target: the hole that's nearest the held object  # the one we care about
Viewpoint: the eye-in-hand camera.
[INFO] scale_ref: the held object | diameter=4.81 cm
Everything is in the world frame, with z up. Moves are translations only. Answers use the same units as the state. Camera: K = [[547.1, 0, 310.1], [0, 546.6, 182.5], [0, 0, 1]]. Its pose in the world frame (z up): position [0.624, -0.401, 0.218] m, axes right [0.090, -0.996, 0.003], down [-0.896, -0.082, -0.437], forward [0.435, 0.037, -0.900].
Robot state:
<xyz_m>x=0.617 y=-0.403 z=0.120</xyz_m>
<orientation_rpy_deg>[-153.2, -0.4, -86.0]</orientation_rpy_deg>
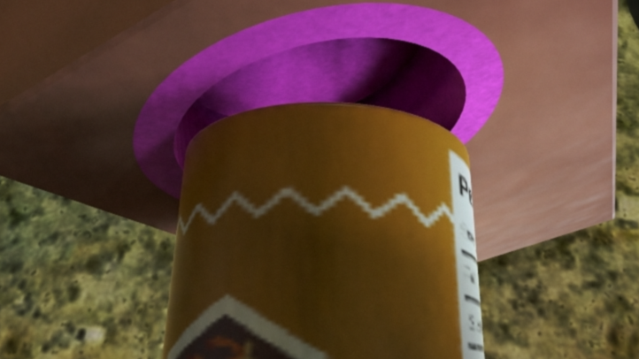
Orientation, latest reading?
[-153.2, -0.4, -86.0]
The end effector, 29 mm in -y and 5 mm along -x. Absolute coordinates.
x=0.612 y=-0.432 z=0.120
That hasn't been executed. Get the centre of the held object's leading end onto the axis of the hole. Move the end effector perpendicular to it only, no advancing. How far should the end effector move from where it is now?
x=0.000 y=-0.001 z=0.000
